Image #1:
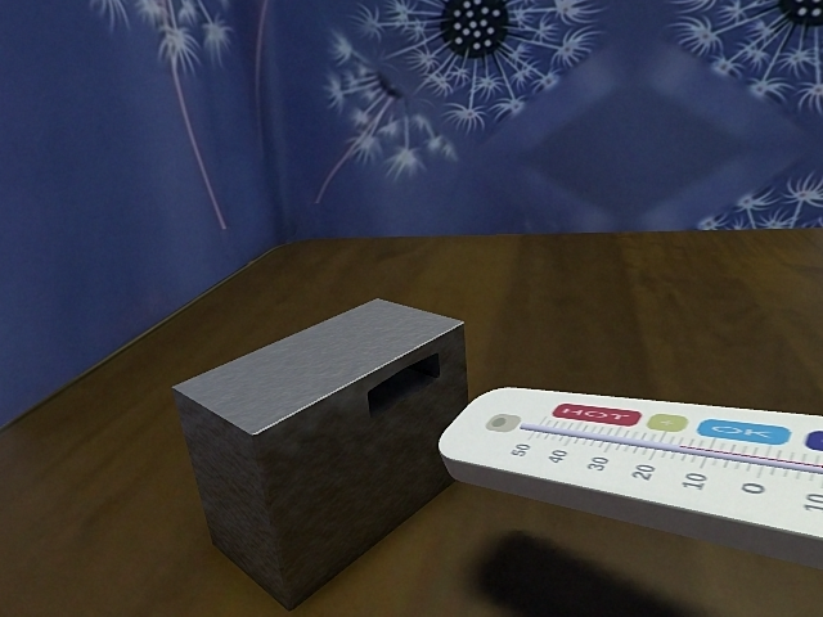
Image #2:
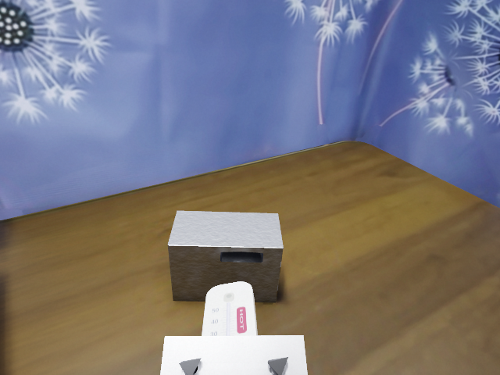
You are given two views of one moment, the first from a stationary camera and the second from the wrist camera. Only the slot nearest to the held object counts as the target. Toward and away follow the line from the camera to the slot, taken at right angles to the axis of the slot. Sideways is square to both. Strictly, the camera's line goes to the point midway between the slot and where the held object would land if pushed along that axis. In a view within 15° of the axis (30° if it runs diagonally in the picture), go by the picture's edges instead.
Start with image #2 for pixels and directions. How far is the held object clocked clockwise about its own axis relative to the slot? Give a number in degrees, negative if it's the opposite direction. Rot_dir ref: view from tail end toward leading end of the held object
-12

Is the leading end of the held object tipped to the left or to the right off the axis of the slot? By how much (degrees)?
left, 1 degree

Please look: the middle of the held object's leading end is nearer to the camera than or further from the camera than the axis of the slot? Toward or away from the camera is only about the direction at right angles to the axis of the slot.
further

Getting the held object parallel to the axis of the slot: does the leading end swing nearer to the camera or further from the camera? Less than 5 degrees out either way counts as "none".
nearer
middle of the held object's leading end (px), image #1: [461, 428]
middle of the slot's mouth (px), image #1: [405, 383]
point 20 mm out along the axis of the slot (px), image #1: [454, 401]
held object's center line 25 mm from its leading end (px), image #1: [537, 440]
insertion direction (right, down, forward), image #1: [-0.72, -0.19, 0.66]
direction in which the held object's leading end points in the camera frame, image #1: [-0.70, 0.02, 0.71]
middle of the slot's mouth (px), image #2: [241, 257]
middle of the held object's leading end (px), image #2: [230, 287]
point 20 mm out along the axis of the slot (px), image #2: [241, 276]
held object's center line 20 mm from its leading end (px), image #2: [230, 306]
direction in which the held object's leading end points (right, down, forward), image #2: [-0.05, -0.32, 0.94]
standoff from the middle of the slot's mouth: 28.8 mm
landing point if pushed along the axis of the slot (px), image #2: [231, 258]
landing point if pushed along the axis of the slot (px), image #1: [388, 398]

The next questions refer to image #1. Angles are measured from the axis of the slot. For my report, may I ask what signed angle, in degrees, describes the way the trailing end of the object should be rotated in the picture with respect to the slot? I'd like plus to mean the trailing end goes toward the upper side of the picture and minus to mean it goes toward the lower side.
-10°

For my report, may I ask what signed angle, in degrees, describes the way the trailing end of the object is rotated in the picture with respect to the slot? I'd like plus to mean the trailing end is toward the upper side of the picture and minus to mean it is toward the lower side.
+10°

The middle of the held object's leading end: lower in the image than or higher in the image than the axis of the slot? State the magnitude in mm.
lower, 6.3 mm

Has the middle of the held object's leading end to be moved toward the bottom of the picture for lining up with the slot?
no
